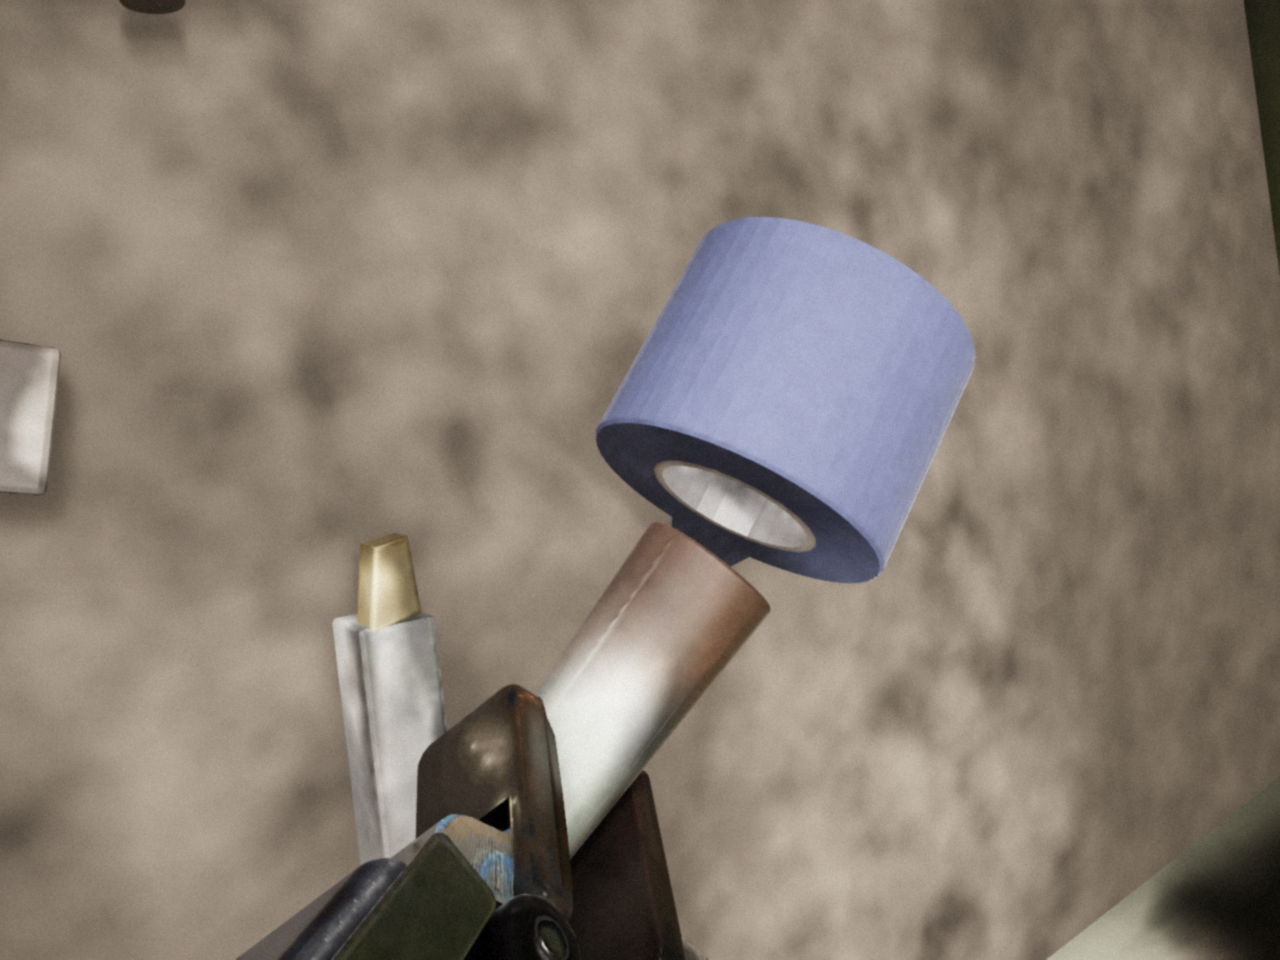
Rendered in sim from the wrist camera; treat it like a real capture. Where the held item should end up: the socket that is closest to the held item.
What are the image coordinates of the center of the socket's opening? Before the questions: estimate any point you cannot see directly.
[733, 507]

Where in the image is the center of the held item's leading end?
[711, 564]

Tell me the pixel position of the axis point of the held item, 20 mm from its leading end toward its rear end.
[632, 670]

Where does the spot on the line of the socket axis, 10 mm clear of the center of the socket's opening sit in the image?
[706, 562]

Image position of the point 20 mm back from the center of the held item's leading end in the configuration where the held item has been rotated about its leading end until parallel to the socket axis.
[653, 682]

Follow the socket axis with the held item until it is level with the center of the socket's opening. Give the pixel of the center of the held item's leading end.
[742, 503]

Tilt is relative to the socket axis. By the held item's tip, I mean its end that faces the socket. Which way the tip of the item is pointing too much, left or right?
It points too much to the right.

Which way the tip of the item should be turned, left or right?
It should be turned to the left.

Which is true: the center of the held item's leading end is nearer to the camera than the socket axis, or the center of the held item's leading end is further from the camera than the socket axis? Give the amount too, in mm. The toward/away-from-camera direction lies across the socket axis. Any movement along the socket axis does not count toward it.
4.2 mm nearer

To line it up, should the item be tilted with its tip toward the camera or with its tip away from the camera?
Tilt it 5.6° with its tip away from the camera.

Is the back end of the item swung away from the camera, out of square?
Yes

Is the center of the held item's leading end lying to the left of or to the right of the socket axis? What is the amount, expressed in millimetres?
0.9 mm right

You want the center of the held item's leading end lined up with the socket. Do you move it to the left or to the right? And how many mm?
0.9 mm left
